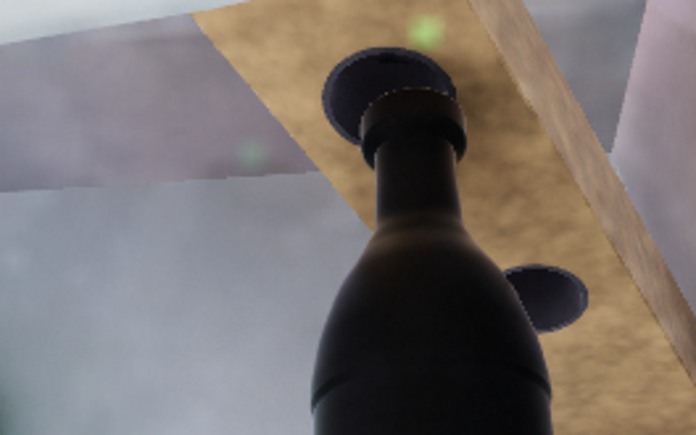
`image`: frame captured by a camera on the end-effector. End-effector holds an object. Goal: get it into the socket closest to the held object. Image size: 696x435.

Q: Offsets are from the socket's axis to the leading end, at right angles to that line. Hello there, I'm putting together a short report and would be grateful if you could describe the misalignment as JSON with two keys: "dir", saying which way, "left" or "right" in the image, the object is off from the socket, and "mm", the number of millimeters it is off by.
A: {"dir": "right", "mm": 4.0}
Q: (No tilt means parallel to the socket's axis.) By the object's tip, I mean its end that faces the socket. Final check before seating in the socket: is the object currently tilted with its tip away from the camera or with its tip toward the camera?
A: It is tilted with its tip 9.2° toward the camera.
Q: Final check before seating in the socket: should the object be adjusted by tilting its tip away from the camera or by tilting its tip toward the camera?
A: It should be adjusted by tilting its tip 9.2° away from the camera.
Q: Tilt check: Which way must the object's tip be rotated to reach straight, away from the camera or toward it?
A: The tip must be rotated 9.2° away from the camera.
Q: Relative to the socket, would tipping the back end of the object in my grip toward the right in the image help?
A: No
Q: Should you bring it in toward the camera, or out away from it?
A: Out away from it
